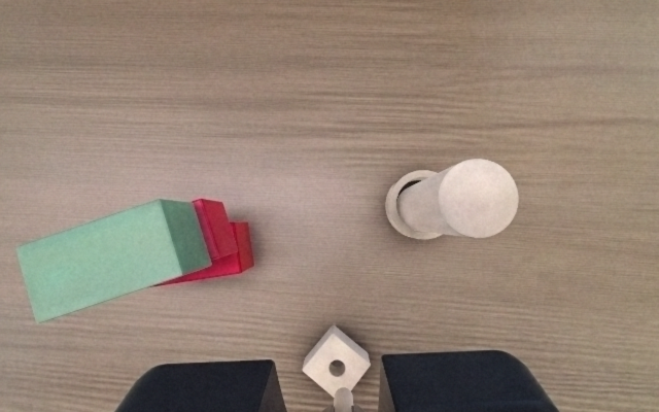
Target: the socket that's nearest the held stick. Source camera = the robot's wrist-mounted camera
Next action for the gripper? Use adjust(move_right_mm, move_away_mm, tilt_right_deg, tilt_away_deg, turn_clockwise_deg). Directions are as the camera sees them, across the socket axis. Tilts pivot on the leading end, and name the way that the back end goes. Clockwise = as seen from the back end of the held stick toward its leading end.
adjust(-3.3, 0.9, 1, 9, 0)
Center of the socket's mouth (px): [337, 368]
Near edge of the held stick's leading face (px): [343, 387]
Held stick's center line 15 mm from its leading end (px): [343, 409]
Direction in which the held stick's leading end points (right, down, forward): [0.04, 0.20, 0.98]
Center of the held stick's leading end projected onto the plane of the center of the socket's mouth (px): [342, 367]
